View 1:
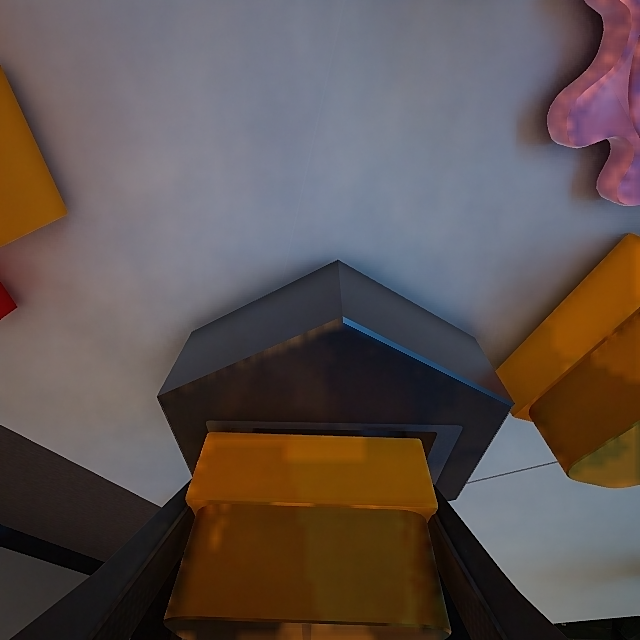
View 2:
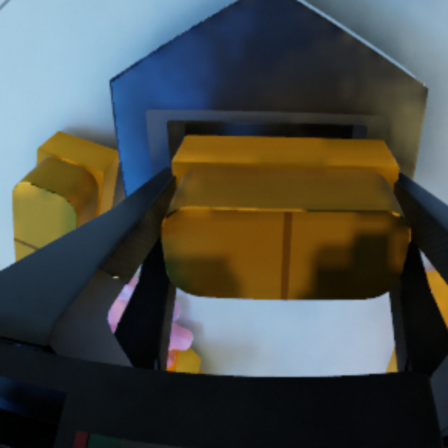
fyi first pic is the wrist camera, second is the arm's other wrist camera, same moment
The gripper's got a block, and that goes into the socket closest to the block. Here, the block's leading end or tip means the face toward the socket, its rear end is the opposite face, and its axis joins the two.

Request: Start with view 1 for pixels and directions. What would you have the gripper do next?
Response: Move the block 5.9 mm to the right and 3.1 mm further from the camera. Then guide it straight in.
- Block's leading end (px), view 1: (313, 462)
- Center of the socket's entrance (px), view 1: (331, 458)
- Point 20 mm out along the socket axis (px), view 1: (333, 525)
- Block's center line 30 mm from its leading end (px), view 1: (308, 581)
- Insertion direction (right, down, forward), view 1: [0.01, -0.60, 0.80]
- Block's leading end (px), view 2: (283, 181)
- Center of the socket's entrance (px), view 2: (265, 168)
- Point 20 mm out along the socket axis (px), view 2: (262, 200)
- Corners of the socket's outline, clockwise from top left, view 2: (166, 120), (367, 125), (356, 211), (174, 205)
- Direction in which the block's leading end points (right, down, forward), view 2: [0.00, -0.42, 0.91]
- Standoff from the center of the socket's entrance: 3.2 mm
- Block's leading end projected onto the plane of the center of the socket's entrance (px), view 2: (283, 176)
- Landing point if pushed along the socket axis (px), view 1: (314, 452)
